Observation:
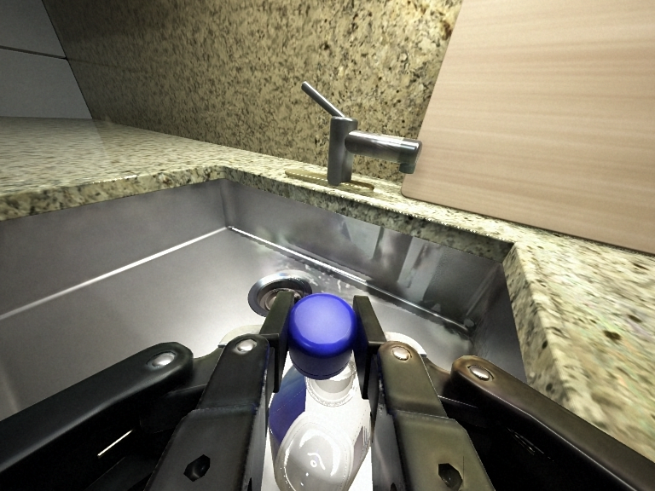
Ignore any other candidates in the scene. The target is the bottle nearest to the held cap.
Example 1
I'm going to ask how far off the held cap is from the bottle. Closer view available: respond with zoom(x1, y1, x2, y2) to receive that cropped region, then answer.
zoom(240, 290, 370, 420)
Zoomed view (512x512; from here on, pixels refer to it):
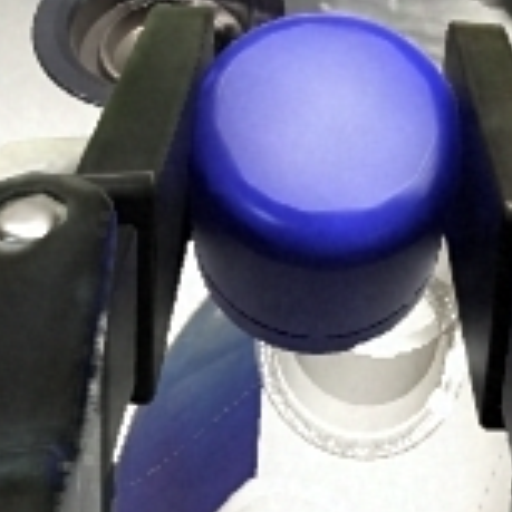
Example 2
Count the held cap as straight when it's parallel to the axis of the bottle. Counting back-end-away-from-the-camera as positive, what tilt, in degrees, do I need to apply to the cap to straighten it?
4 degrees
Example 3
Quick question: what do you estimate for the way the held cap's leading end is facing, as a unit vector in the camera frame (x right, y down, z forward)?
[-0.07, 0.81, 0.58]
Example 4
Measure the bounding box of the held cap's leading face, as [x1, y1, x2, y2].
[191, 113, 440, 355]
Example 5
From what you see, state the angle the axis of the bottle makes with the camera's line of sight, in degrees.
32°
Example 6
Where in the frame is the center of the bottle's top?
(375,252)
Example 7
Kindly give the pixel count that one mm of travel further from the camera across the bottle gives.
7.2
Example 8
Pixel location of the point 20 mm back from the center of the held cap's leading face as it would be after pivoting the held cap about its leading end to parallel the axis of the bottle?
(328,108)
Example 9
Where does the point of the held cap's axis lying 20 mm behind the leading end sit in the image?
(326,120)
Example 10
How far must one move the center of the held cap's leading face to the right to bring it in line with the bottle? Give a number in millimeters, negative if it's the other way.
7.9
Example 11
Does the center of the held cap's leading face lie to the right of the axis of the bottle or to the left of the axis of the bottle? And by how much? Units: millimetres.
Left, 7.9 mm
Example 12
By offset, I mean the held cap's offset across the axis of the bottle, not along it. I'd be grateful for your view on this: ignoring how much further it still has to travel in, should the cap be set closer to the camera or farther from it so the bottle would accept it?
farther
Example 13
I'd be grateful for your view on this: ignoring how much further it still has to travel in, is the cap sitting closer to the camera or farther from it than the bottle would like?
closer
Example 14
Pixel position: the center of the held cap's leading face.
(316,220)
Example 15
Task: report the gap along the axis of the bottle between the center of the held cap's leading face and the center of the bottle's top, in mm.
11.9 mm
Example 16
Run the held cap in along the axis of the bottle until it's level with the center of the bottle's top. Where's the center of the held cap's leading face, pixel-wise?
(311,275)
